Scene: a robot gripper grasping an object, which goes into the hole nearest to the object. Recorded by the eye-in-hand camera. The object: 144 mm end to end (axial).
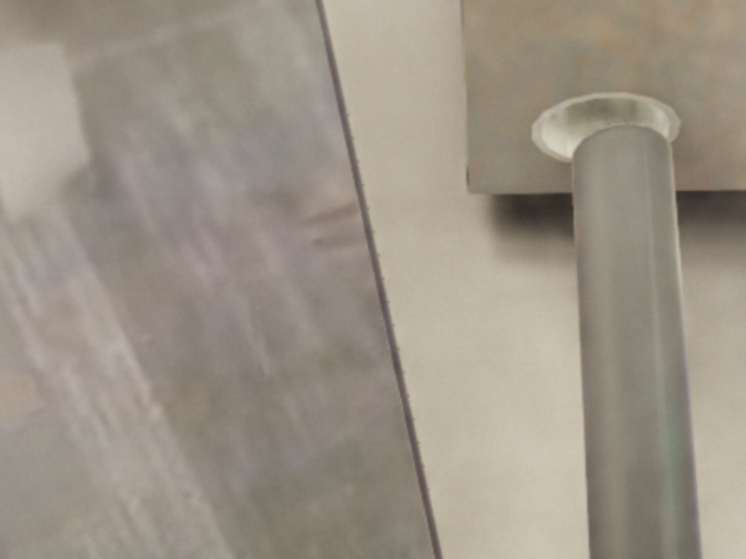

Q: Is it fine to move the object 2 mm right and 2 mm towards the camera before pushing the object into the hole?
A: No. That move goes the wrong way. Move the object 2 mm left and 2 mm towards the camera. Then guide it straight in.
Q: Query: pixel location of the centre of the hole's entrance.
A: (605, 130)
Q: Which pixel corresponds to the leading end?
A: (621, 141)
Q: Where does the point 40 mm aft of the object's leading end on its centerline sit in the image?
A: (643, 471)
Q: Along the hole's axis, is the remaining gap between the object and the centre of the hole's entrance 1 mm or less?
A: yes
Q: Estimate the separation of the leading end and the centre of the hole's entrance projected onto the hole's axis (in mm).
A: 1 mm
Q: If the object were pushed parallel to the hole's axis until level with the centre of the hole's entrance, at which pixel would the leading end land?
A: (621, 136)
